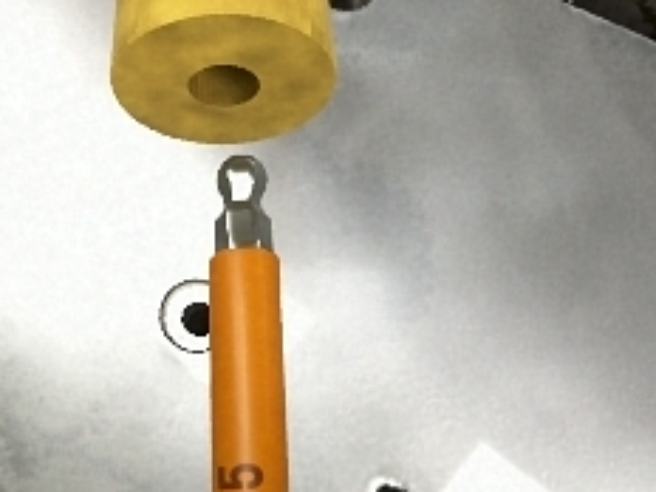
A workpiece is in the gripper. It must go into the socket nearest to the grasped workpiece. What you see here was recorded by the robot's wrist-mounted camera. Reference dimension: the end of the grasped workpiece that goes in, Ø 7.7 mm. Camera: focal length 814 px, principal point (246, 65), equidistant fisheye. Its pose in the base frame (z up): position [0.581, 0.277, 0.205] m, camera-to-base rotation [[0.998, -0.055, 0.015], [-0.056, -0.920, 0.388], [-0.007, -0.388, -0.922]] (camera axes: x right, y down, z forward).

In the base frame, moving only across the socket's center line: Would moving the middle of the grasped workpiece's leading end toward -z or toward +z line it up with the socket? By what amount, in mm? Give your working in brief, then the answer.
Move to the right ≈ -1.9 mm, along [1.00, -0.03, -0.01]
Move away from the viewer ≈ -0.4 mm, along [-0.02, -0.24, -0.97]
z: -1.9 × -0.01 + -0.4 × -0.97 = 0.4 mm
=> +z, 0.4 mm
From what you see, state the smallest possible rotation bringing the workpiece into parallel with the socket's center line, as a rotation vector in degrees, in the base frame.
[-5, 0, 0]
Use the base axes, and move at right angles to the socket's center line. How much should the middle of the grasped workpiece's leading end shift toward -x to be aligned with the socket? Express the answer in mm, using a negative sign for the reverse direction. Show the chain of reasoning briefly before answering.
Move to the right ≈ -1.9 mm, along [1.00, -0.03, -0.01]
Move away from the viewer ≈ -0.4 mm, along [-0.02, -0.24, -0.97]
x: -1.9 × 1.0 + -0.4 × -0.02 = -1.9 mm
=> +1.9
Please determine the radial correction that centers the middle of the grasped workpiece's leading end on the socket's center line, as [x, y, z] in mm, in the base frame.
[-1.9, 0.1, 0.4]
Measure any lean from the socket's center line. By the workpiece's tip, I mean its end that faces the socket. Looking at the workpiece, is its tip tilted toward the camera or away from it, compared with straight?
toward
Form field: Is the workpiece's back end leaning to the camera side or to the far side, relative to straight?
The back end leans 5° to the far side.
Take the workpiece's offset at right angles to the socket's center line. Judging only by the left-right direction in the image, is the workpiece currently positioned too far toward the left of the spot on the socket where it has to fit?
No
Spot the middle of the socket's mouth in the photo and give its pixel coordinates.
(223, 86)
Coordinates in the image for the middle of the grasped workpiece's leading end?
(241, 160)
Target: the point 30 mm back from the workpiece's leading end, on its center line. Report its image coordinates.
(249, 423)
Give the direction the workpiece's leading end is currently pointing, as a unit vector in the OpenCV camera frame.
[-0.03, -0.85, 0.53]
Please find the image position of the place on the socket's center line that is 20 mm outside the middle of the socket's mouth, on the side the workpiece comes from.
(226, 236)
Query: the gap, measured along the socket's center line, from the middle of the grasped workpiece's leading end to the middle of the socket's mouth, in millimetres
10.3 mm
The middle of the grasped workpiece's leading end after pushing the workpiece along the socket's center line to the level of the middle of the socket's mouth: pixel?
(239, 88)
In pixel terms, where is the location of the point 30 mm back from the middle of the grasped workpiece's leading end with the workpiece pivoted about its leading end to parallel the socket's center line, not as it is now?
(249, 420)
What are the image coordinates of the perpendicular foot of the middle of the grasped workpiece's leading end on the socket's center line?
(225, 159)
